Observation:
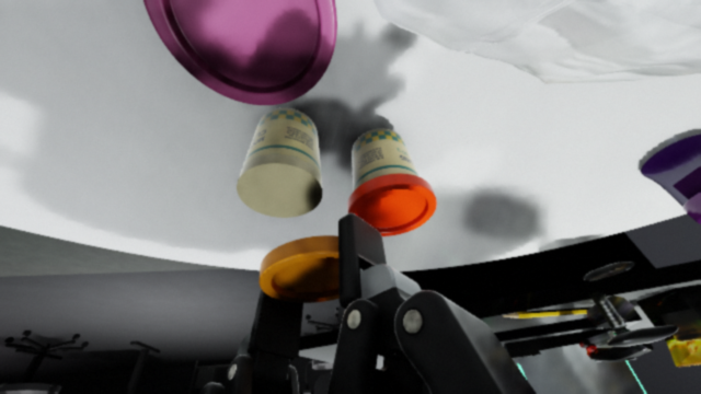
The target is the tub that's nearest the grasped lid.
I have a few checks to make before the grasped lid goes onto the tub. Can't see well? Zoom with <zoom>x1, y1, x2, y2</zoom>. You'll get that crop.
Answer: <zoom>200, 80, 430, 310</zoom>
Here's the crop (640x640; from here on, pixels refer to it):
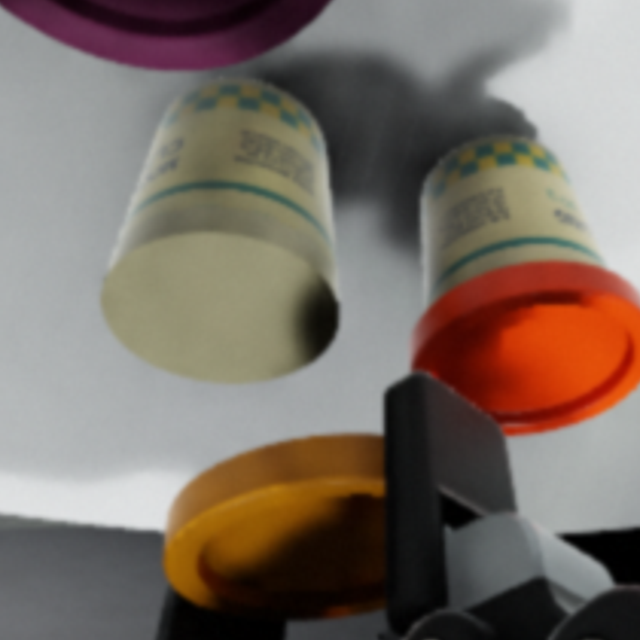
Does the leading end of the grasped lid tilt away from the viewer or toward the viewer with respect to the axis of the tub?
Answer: Away
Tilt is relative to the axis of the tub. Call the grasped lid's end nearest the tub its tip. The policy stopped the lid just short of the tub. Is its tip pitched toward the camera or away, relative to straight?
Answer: Its tip is pitched away from the camera.
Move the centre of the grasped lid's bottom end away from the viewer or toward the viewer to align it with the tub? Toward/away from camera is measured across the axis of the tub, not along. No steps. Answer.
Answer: Toward
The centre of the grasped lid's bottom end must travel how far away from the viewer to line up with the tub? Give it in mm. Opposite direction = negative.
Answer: -4.7
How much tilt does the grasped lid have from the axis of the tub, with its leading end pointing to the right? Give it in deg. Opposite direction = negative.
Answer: -4
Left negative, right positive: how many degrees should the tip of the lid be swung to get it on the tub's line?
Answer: 4°
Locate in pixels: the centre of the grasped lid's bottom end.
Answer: (330, 519)
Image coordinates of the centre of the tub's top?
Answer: (224, 317)
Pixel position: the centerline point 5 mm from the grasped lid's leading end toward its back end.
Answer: (332, 548)
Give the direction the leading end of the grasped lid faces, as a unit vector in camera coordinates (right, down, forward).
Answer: [-0.14, -0.75, 0.65]
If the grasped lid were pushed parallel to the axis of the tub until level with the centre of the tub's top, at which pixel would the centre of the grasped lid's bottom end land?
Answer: (329, 338)
